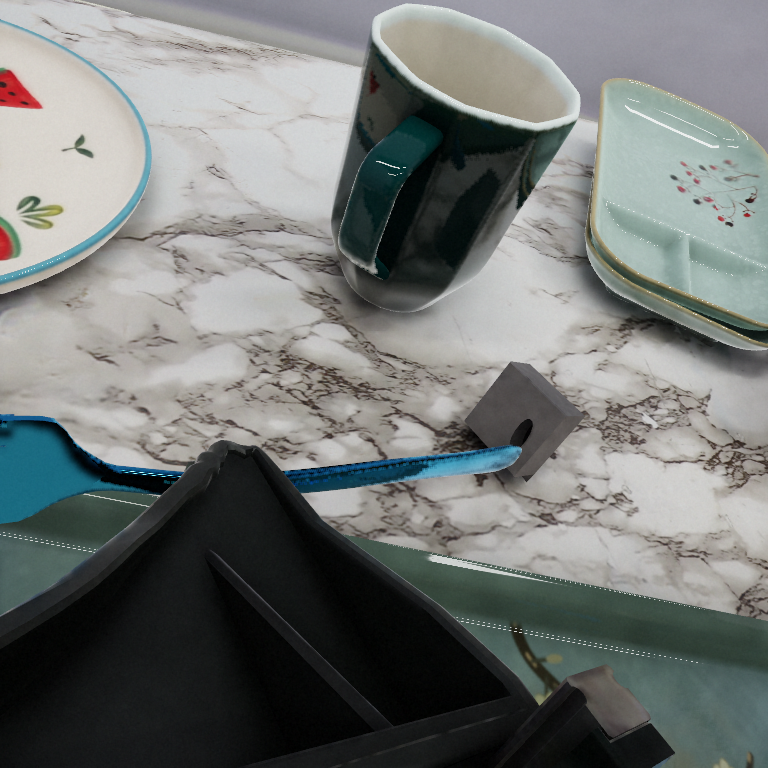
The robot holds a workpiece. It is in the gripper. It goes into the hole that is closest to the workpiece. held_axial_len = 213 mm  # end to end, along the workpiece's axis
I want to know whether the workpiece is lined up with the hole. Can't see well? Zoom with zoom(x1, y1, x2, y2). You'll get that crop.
zoom(450, 380, 590, 520)
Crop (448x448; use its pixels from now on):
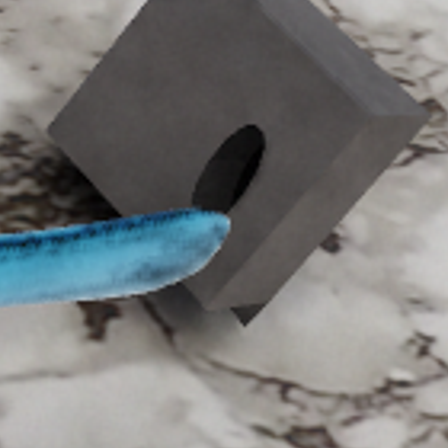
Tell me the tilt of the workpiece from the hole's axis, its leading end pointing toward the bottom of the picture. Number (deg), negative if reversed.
-1
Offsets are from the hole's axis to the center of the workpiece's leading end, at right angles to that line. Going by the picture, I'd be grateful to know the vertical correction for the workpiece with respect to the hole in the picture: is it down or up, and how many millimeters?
Up, 8.0 mm
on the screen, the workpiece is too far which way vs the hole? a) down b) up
a
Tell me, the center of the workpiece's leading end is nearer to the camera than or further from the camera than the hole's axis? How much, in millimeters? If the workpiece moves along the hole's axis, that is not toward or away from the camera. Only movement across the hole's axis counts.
nearer, 6.0 mm
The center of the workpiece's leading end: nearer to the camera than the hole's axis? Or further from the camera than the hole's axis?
nearer
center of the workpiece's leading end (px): x=216, y=243
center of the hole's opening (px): x=227, y=175
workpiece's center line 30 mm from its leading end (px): x=77, y=258
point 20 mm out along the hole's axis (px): x=143, y=178
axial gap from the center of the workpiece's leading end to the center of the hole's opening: 15.0 mm
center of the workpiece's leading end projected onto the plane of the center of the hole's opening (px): x=276, y=238
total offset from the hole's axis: 9.9 mm
